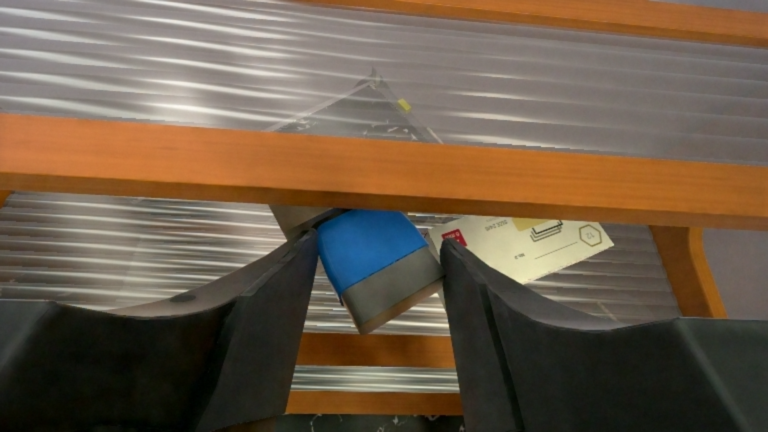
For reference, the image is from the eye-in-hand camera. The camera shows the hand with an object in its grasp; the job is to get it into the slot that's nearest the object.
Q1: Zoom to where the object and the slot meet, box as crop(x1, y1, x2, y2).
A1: crop(280, 120, 490, 330)
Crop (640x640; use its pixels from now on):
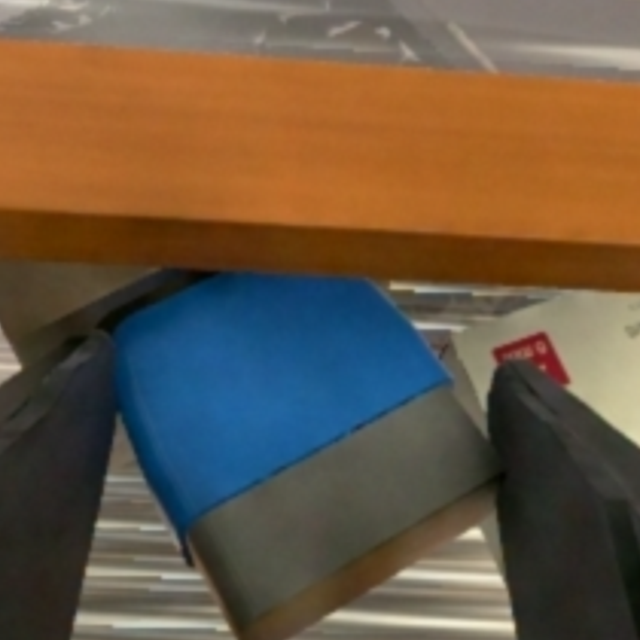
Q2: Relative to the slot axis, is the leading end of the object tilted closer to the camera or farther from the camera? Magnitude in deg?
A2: Farther, 10°
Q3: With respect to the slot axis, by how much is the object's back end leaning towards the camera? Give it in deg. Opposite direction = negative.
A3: 10
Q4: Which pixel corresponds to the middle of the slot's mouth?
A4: (228, 282)
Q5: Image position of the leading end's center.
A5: (213, 303)
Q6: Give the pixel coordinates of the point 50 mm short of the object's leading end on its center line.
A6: (375, 558)
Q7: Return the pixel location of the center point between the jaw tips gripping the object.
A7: (305, 337)
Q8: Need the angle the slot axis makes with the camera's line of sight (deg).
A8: 68°
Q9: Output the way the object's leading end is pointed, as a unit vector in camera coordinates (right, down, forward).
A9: [-0.51, -0.72, 0.48]
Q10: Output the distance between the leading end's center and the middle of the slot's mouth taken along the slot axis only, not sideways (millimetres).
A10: 1.8 mm
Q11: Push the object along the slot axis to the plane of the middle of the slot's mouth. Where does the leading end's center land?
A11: (208, 294)
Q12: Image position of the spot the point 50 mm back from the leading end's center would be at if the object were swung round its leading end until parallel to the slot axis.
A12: (378, 567)
